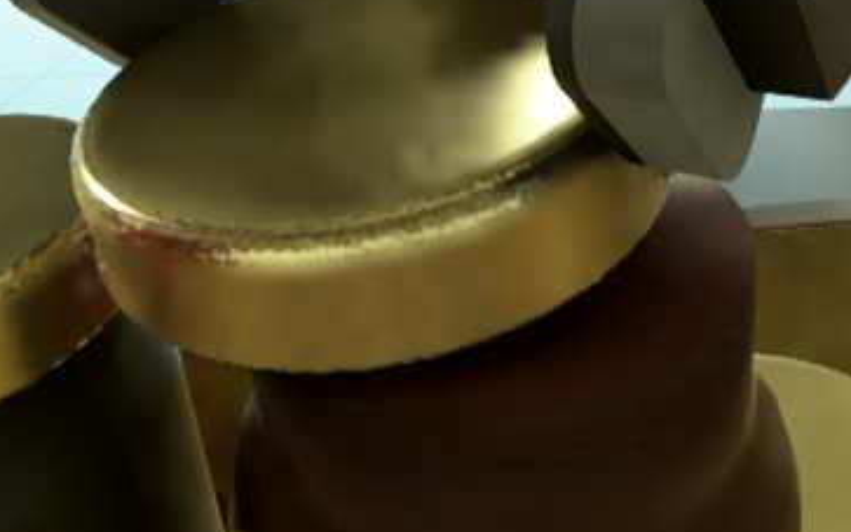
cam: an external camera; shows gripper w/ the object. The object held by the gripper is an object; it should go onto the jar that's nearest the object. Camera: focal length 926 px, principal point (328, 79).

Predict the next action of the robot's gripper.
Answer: Tilt the object's tail end 4 deg right and 5 deg farther from the camera, pivoting on its lower end. Move the object 8.4 mm right and 5.5 mm closer to the camera. Then slide it straight on.

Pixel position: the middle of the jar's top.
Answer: (479, 230)

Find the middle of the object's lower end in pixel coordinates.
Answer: (375, 163)

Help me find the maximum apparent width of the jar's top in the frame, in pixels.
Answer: 529 px

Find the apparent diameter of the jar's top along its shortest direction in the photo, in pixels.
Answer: 289 px

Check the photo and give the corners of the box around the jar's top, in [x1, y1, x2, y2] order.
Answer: [231, 120, 760, 409]

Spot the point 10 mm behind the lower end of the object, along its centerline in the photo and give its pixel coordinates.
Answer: (352, 66)

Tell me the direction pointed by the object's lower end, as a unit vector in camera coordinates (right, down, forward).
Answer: [0.22, 0.87, 0.44]

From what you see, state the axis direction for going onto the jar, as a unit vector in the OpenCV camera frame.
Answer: [0.14, 0.92, 0.37]

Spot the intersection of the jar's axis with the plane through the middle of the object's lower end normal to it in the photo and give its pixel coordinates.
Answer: (475, 182)

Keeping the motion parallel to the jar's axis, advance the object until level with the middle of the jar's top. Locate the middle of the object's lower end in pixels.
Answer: (381, 208)
